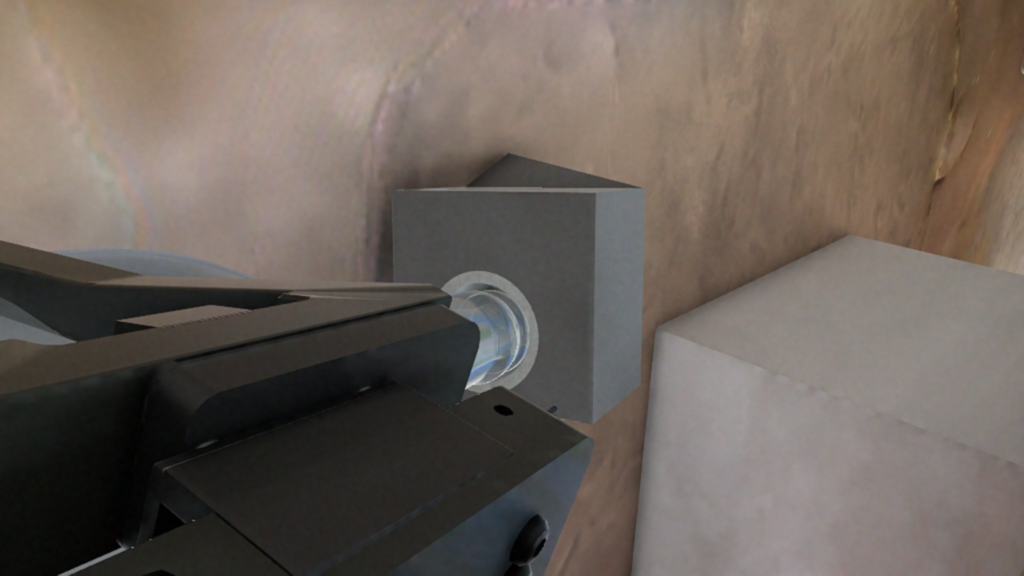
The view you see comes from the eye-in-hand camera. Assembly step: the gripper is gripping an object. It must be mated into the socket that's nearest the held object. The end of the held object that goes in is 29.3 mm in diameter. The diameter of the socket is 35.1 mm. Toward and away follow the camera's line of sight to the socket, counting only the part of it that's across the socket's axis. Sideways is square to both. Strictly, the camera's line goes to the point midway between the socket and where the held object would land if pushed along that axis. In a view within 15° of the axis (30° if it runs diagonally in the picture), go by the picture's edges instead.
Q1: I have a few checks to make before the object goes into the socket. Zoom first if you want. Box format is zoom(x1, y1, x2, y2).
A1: zoom(340, 190, 660, 510)
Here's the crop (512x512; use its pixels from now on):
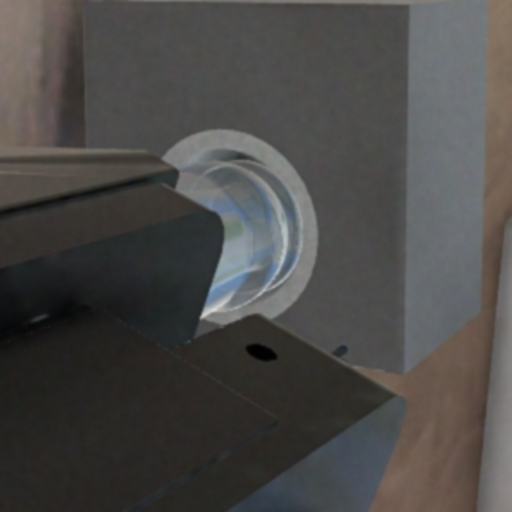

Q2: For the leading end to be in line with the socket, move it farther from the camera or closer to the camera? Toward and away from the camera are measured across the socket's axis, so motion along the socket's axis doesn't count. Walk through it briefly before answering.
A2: Leading end at (250, 225), socket at (226, 228)
Gap along the axis ≈ 13.7 mm
Pushed straight in, it lands at (280, 213)
Its miss has a component of 55.5 px closer to the camera
Scale that way ≈ 4.03 px/mm
Offset = 55.5 / 4.03 = 13.8 mm
=> Farther
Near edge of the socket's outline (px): (292, 202)
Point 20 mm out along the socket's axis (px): (179, 247)
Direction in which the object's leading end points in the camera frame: [0.52, -0.11, 0.85]
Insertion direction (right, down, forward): [0.45, -0.14, 0.88]
